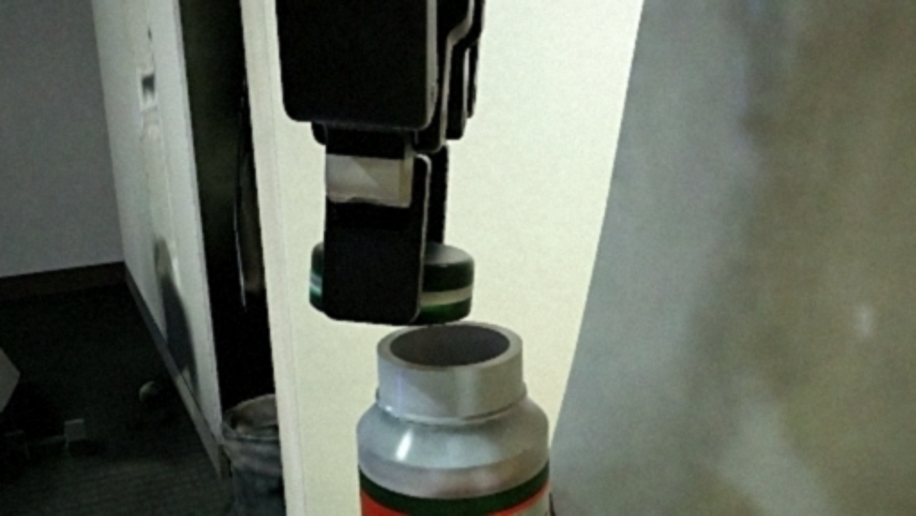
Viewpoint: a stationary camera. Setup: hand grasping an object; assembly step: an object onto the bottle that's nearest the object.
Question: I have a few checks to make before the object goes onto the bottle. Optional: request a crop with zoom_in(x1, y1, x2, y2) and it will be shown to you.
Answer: zoom_in(150, 96, 570, 516)
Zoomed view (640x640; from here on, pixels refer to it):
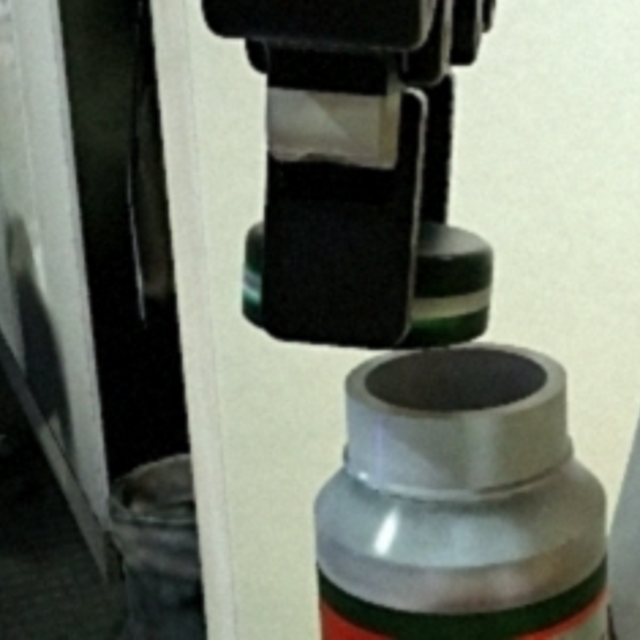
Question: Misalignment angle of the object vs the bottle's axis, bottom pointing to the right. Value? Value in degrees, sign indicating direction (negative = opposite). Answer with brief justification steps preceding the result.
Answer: Bottom at (365, 318)
10 mm back along its center line: (369, 257)
If it were straight, that would be at (362, 258)
The difference has a component of 7.3 px to the right
At about 6.28 px/mm, that's 7.3 / 6.28 = 1.2 mm
Its top leans asin(1.2 / 10) = 7° that way, so its bottom points to the left
Answer: -7
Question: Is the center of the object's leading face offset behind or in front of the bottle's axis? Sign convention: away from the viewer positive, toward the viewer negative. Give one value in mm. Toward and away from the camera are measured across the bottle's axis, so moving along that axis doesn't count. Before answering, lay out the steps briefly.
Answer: Bottom at (365, 318), bottle at (455, 377)
Gap along the axis ≈ 13.5 mm
Pushed straight on, it lands at (369, 397)
Its miss has a component of 15.6 px toward the viewer
Scale that way ≈ 2.12 px/mm
Offset = 15.6 / 2.12 = 7.4 mm
Answer: -7.4
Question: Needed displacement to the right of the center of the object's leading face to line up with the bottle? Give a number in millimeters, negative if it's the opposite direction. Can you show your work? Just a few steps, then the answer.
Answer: Bottom at (365, 318), bottle at (455, 377)
Gap along the axis ≈ 13.5 mm
Pushed straight on, it lands at (369, 397)
Its miss has a component of 86.6 px to the left
Scale that way ≈ 6.02 px/mm
Offset = 86.6 / 6.02 = 14.4 mm
Answer: 14.4
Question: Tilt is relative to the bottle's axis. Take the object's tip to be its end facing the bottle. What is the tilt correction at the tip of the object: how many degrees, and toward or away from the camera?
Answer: 4° away from the camera
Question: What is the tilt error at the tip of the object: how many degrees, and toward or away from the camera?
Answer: 4° toward the camera
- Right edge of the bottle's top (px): (567, 372)
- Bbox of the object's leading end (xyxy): [241, 290, 487, 350]
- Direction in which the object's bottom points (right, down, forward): [-0.08, 0.98, 0.18]
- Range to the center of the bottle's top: 24.5 cm
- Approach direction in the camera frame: [0.03, 0.97, 0.26]
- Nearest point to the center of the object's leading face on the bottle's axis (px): (452, 300)
